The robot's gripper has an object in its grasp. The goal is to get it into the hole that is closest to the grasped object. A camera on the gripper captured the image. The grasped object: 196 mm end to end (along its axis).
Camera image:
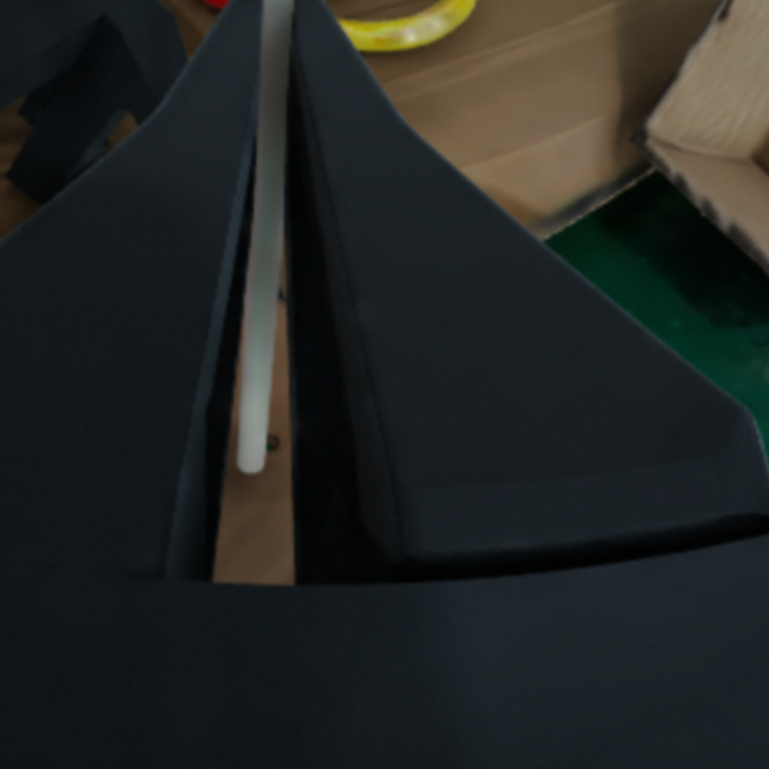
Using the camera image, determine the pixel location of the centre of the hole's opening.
[267, 441]
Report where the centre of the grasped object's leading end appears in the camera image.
[250, 464]
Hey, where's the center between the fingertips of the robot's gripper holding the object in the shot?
[275, 32]
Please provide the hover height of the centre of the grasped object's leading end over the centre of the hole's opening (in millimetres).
3 mm
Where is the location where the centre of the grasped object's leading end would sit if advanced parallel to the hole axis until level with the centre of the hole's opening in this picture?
[248, 473]
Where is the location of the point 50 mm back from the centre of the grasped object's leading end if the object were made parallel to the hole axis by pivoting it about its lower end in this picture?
[301, 278]
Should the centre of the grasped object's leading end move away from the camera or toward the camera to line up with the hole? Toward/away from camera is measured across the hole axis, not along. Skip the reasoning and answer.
Away
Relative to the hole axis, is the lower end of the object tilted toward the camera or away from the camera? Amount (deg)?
Away, 5.9°
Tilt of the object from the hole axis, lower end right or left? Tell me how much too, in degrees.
Right, 5.5°
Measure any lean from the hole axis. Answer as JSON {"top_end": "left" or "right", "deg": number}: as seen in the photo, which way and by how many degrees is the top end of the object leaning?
{"top_end": "left", "deg": 5.5}
